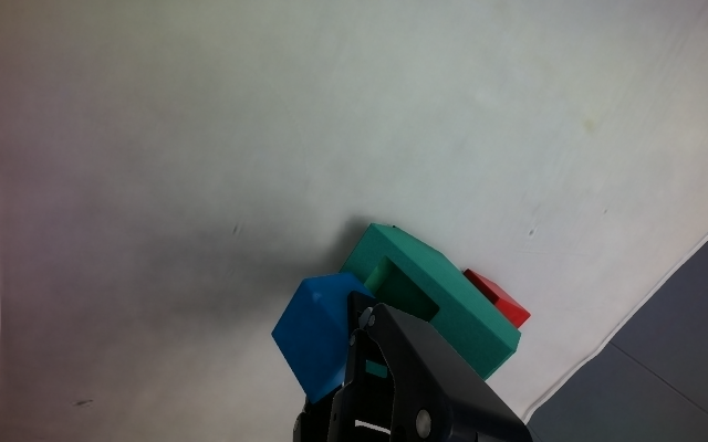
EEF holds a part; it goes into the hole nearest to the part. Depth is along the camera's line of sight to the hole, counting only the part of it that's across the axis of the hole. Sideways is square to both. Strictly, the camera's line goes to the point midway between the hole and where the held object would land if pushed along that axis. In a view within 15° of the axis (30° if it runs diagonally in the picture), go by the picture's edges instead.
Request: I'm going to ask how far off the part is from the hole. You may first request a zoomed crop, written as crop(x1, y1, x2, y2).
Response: crop(230, 200, 460, 430)
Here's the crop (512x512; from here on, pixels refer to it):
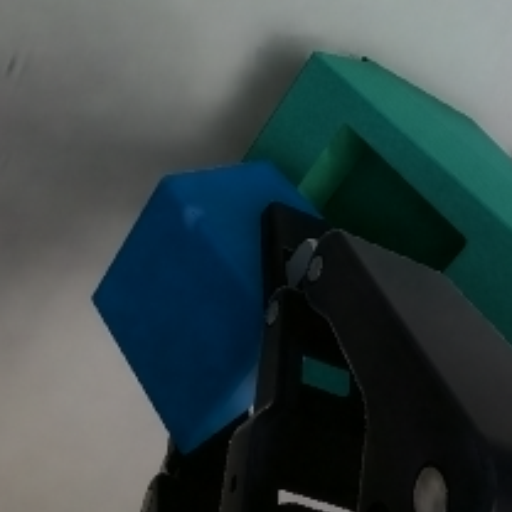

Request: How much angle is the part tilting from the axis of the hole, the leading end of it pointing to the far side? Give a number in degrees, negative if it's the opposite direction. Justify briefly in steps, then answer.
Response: Leading end at (279, 264)
30 mm back along its center line: (219, 289)
If it were straight, that would be at (216, 283)
The difference has a component of 1.4 px to the near side
At about 2.48 px/mm, that's 1.4 / 2.48 = 0.6 mm
Its back end leans asin(0.6 / 30) = 1° that way, so its leading end points to the far side
So: 1

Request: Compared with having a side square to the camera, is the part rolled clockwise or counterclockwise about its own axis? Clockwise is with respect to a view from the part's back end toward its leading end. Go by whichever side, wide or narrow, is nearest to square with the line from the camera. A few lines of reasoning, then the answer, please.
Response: Across its leading end, its midline runs from (234, 210) to (331, 326)
Square to the camera, that would run from (252, 192) to (308, 342)
So it's rolled about 25° counterclockwise
So: counterclockwise

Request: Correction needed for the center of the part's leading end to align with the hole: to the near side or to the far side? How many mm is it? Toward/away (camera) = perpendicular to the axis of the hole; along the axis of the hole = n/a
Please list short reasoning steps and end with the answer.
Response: Leading end at (279, 264), hole at (354, 236)
Gap along the axis ≈ 4.2 mm
Pushed straight in, it lands at (286, 261)
Its miss has a component of 72.3 px to the far side
Scale that way ≈ 2.51 px/mm
Offset = 72.3 / 2.51 = 28.8 mm
So: near side, 28.8 mm

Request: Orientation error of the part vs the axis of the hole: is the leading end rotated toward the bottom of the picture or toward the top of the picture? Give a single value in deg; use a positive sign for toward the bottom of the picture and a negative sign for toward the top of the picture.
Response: -3

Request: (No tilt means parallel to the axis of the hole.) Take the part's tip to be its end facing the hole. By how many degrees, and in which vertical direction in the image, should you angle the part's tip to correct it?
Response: 3° down
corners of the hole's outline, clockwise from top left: (344, 121), (469, 241), (365, 362), (265, 232)
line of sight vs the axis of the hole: 31 deg
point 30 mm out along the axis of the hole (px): (299, 252)
